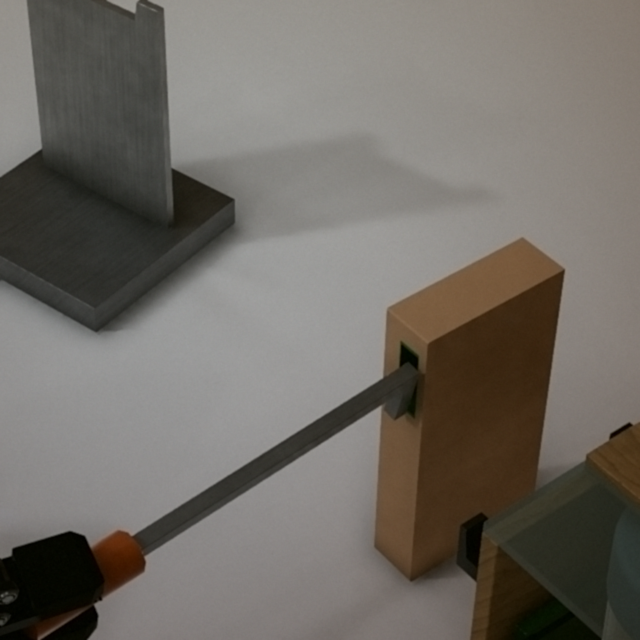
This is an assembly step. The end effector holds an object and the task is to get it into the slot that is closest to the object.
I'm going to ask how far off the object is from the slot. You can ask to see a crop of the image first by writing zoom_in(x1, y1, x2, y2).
zoom_in(190, 280, 490, 580)
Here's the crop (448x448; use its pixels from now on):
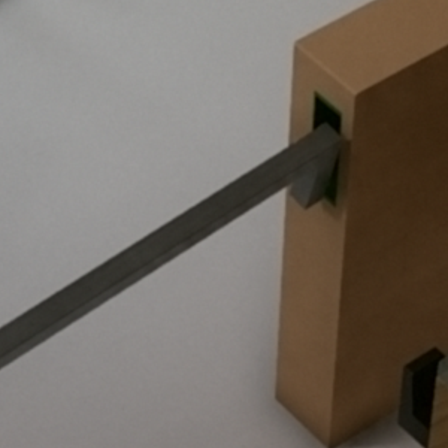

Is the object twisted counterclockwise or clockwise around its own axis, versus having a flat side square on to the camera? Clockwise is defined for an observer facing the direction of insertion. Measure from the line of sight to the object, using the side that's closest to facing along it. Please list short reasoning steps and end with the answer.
Across its leading end, its midline runs from x=316, y=152 to x=333, y=169
Square to the camera, that would run from x=318, y=149 to x=332, y=171
So it's rolled about 22° counterclockwise
Answer: counterclockwise

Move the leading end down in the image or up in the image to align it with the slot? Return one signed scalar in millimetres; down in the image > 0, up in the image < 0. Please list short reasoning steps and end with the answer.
Leading end at x=325, y=160, slot at x=325, y=149
Gap along the axis ≈ 1.6 mm
Pushed straight in, it lands at x=331, y=157
Its miss has a component of 9.9 px down in the image
Scale that way ≈ 5.18 px/mm
Offset = 9.9 / 5.18 = 1.9 mm
Answer: -1.9

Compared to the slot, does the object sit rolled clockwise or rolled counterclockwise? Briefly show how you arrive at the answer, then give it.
Across its leading end, its midline runs from x=316, y=152 to x=333, y=169
Matched to the slot, that would run from x=316, y=153 to x=334, y=167
So it's rolled about 13° clockwise
Answer: clockwise

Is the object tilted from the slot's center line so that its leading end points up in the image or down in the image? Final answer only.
up

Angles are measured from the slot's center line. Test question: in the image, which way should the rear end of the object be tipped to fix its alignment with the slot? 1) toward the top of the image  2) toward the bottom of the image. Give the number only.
1

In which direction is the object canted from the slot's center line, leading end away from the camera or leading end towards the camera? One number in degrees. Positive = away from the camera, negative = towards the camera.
+1
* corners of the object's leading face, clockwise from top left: x=326, y=121, x=344, y=138, x=323, y=199, x=306, y=182
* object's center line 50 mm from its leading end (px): x=127, y=286
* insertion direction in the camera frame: [0.79, -0.40, 0.46]
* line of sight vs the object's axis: 60°
